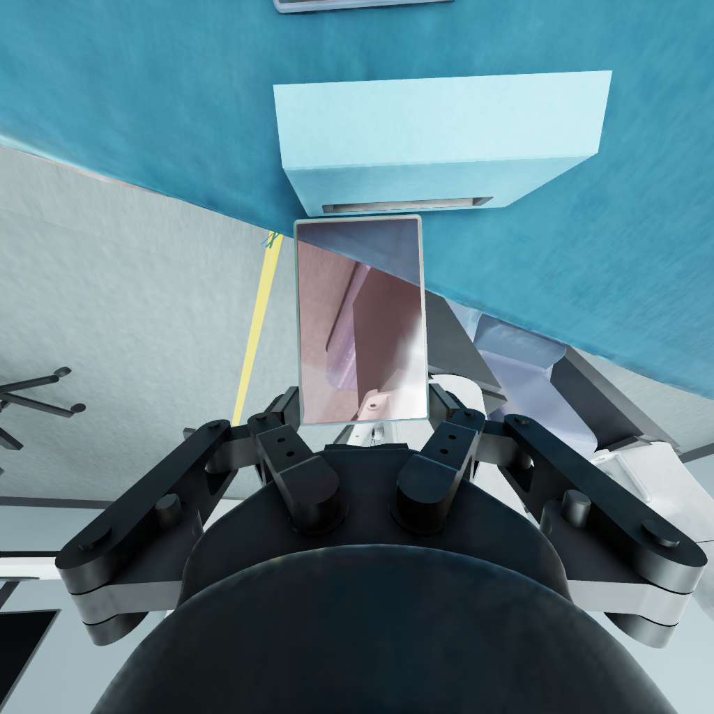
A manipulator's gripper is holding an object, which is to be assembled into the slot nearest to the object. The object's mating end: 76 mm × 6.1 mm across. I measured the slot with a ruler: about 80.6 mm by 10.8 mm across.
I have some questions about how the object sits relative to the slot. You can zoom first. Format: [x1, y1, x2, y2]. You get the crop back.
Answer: [160, 170, 520, 530]
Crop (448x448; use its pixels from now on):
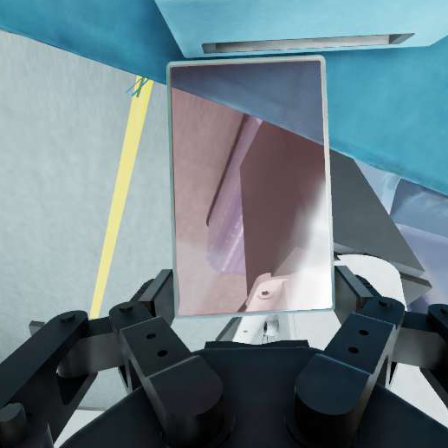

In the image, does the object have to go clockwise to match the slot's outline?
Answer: Yes.

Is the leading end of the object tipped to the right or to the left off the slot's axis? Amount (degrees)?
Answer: 0.6° left

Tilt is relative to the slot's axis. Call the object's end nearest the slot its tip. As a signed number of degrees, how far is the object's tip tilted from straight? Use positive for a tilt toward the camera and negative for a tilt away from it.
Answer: -11.3°

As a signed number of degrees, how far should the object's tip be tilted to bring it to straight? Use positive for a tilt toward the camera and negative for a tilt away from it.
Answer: +11.3°

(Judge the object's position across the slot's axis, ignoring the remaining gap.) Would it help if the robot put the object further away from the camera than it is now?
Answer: No

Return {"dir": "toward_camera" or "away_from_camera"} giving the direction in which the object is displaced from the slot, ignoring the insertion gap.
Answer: {"dir": "away_from_camera"}

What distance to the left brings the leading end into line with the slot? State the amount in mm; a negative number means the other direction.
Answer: -28.3

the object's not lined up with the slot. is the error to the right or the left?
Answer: to the left
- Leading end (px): [244, 60]
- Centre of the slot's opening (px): [306, 43]
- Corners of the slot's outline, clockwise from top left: [214, 43], [403, 34], [390, 43], [216, 52]
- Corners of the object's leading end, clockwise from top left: [166, 60], [323, 52], [320, 59], [169, 67]
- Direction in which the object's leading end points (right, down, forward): [-0.04, -1.00, -0.06]
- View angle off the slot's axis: 72.1°
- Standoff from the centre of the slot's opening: 2.0 mm
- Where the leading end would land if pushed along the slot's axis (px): [244, 55]
